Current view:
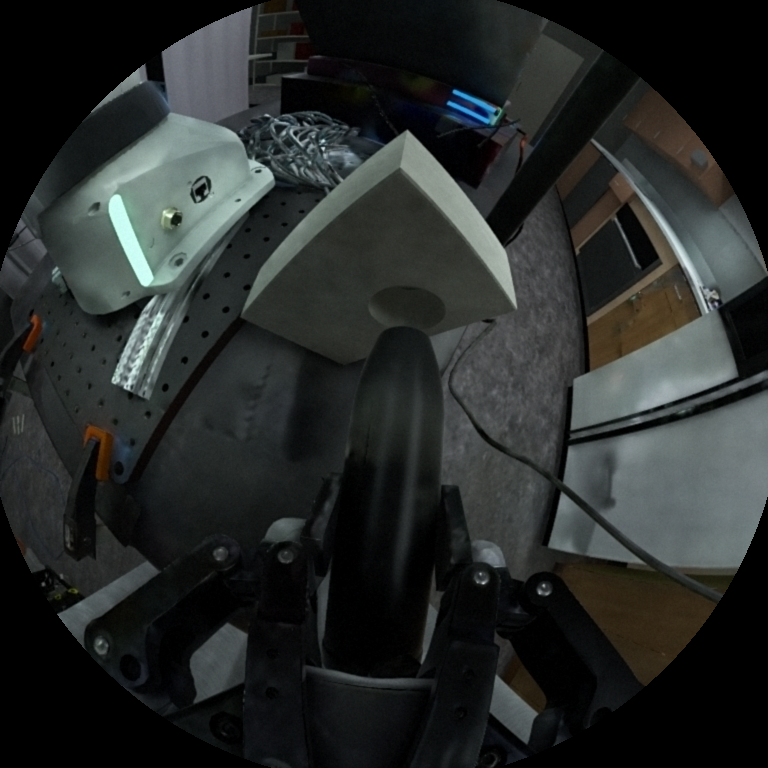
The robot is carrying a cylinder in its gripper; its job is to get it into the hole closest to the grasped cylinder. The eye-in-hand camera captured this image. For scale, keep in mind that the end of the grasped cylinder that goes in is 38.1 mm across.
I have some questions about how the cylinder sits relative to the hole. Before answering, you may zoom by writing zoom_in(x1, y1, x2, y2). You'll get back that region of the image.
zoom_in(160, 160, 610, 610)
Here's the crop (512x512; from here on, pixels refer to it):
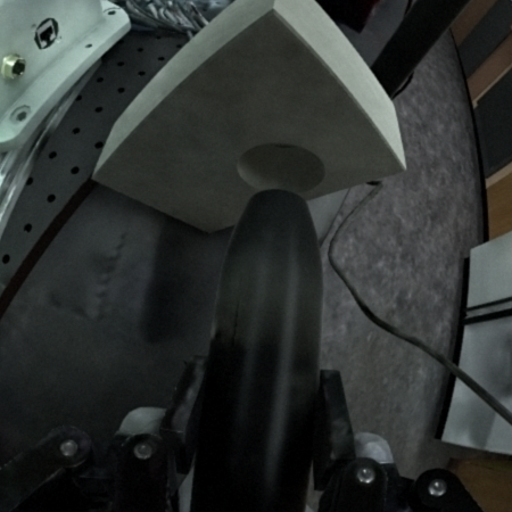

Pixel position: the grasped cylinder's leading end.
[277, 203]

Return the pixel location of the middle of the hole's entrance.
[280, 171]

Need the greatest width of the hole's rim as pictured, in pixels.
88 px

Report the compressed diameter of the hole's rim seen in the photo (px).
51 px

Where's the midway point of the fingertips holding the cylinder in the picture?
[261, 382]

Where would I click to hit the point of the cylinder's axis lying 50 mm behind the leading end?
[267, 324]

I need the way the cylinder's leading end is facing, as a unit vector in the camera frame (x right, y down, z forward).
[0.10, -0.92, 0.39]

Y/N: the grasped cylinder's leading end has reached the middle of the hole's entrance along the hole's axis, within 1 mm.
No

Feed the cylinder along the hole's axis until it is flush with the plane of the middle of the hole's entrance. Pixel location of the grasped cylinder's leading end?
[280, 171]

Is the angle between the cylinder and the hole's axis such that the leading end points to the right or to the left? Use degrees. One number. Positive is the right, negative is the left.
-1

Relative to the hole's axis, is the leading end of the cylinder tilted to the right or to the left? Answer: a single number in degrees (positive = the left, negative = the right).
1

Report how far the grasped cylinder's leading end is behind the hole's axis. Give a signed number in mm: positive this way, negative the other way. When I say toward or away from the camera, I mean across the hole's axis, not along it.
0.1

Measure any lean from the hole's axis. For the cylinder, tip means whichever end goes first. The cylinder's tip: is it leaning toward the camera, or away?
away

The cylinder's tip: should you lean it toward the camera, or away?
toward
